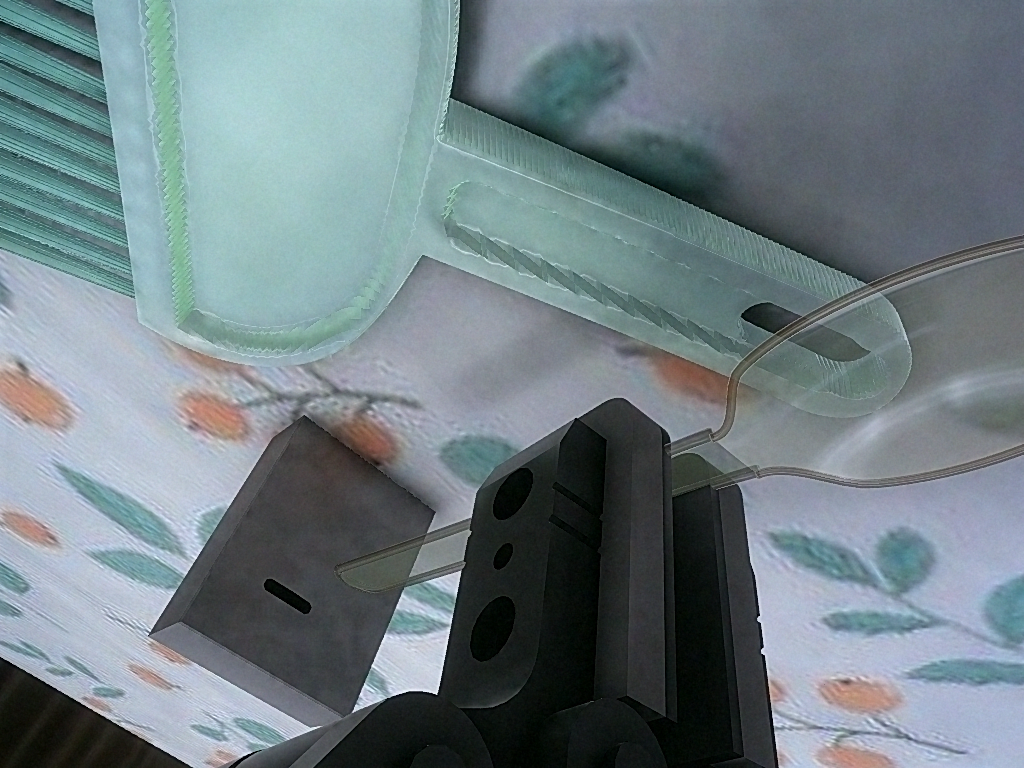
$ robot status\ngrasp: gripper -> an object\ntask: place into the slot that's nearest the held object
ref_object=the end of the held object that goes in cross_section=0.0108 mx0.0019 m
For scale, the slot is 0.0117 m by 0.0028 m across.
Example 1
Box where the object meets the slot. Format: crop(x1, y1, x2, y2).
crop(200, 450, 480, 730)
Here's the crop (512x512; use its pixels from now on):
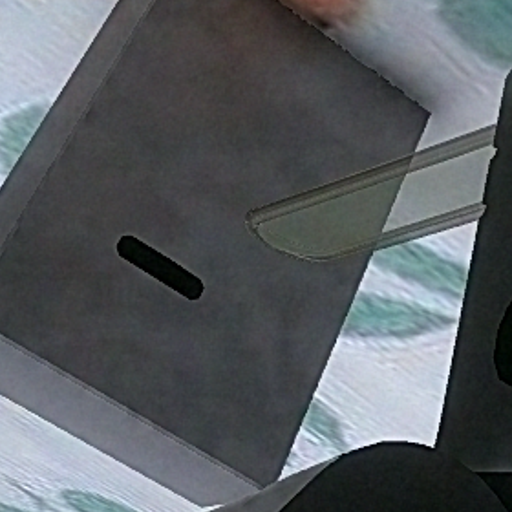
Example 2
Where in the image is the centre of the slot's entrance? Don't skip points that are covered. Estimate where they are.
[161, 267]
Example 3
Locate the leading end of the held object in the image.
[271, 243]
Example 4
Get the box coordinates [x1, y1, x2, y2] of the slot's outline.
[117, 235, 203, 299]
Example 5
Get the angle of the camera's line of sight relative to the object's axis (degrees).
31
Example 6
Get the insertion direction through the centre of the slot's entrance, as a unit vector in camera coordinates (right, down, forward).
[-0.65, 0.37, 0.67]
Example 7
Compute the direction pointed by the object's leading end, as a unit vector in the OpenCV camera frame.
[-0.65, 0.35, 0.68]
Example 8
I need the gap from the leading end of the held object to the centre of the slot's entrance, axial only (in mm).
26
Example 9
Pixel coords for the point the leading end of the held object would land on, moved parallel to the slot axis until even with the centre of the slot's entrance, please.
[154, 289]
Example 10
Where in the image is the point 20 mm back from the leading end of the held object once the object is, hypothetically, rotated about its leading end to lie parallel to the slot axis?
[381, 201]
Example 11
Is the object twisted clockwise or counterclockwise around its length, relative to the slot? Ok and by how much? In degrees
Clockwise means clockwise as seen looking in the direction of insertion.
6° counterclockwise
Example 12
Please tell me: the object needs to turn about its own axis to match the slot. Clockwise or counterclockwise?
Clockwise
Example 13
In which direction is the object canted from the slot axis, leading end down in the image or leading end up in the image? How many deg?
1° up
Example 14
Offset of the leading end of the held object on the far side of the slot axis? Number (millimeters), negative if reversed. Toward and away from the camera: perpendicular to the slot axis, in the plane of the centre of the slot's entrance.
-2
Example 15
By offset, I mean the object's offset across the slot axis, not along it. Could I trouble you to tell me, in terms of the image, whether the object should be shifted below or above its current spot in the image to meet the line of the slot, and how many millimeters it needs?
Above, 2 mm
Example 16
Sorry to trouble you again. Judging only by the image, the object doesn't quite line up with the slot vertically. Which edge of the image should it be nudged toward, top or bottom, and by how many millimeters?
Top, 2 mm
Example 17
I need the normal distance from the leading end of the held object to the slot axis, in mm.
3
